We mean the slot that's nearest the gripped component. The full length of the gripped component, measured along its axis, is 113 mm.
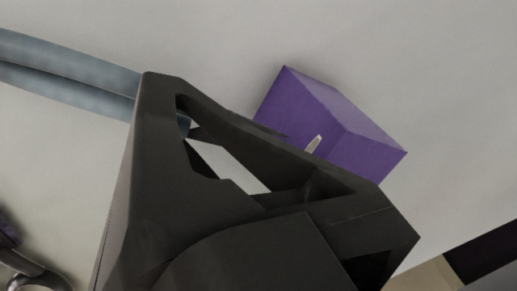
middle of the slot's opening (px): (306, 154)
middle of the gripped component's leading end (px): (281, 147)
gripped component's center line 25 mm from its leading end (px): (231, 131)
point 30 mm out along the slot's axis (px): (248, 138)
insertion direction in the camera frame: [0.82, 0.21, 0.53]
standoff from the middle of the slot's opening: 5.9 mm
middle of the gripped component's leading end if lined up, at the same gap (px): (296, 151)
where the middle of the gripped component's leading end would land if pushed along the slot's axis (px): (291, 150)
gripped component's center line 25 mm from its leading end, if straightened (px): (233, 135)
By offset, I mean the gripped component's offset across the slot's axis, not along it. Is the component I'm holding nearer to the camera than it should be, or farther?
It's farther than it should be.
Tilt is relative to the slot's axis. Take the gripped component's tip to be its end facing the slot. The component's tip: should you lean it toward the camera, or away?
away
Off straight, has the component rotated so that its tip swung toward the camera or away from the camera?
Toward the camera
